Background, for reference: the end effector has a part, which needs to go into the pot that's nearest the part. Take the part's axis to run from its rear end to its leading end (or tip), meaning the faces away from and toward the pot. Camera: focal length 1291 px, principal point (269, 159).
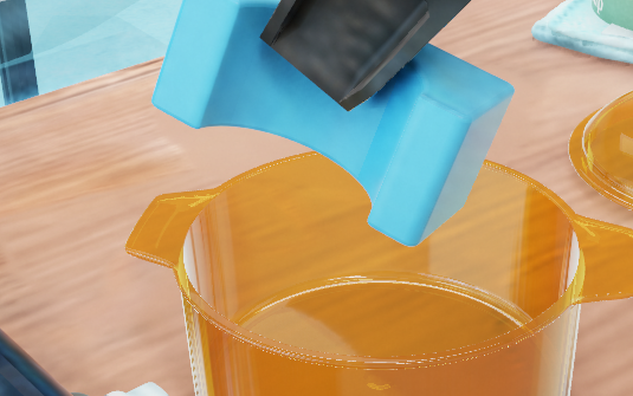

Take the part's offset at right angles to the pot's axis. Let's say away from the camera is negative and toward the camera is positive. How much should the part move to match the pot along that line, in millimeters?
+4.5 mm
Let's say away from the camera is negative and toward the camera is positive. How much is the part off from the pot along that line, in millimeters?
-4.5 mm
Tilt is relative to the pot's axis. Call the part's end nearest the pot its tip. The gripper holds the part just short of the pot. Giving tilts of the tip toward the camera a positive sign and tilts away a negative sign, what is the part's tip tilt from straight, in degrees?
+2°
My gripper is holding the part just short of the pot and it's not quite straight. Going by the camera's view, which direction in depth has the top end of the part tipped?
Away from the camera
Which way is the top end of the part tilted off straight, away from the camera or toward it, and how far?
Away from the camera, 2 degrees
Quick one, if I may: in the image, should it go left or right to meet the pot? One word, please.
right
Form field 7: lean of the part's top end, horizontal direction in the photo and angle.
Right, 21°
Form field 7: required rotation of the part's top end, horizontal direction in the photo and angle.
Left, 21°
